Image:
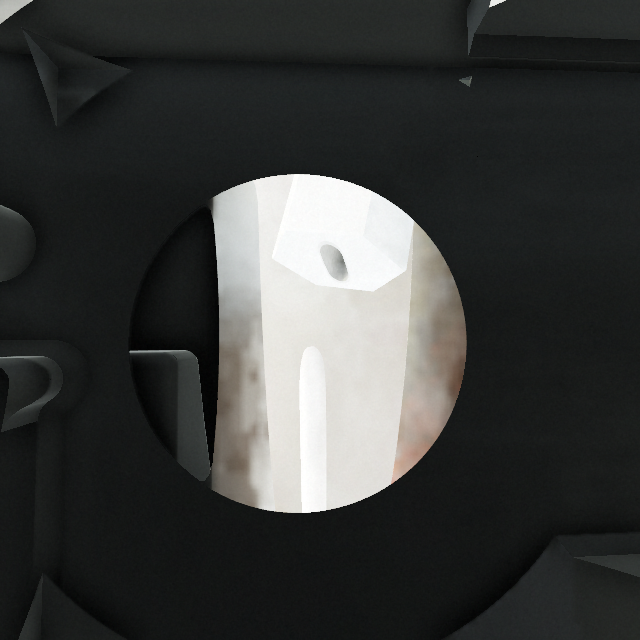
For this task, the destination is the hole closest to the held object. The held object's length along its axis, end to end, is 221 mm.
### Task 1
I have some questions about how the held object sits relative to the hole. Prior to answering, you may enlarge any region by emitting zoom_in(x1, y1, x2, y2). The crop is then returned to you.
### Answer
zoom_in(110, 220, 480, 590)
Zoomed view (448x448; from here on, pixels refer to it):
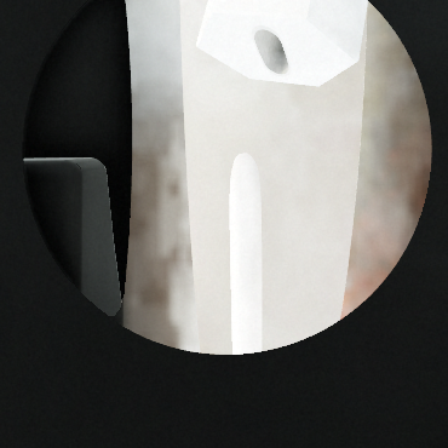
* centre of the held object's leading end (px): (245, 153)
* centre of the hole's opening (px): (272, 54)
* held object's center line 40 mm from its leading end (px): (247, 317)
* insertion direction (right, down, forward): [0.21, -0.94, 0.27]
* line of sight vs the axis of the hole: 65°
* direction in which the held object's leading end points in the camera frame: [-0.02, -0.96, 0.27]
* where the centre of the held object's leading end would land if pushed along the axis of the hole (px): (260, 86)
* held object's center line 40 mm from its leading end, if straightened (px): (210, 314)
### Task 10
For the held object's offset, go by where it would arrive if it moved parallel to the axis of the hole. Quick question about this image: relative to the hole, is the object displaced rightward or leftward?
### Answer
It's displaced leftward.
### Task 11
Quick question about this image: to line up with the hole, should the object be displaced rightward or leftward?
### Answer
It should be displaced rightward.
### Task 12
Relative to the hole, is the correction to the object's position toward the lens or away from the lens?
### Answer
Toward the lens
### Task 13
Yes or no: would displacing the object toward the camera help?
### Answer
Yes
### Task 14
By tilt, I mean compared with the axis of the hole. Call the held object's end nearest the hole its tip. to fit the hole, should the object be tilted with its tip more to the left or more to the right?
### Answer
right
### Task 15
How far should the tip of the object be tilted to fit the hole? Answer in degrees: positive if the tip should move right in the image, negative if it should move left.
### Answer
+13°
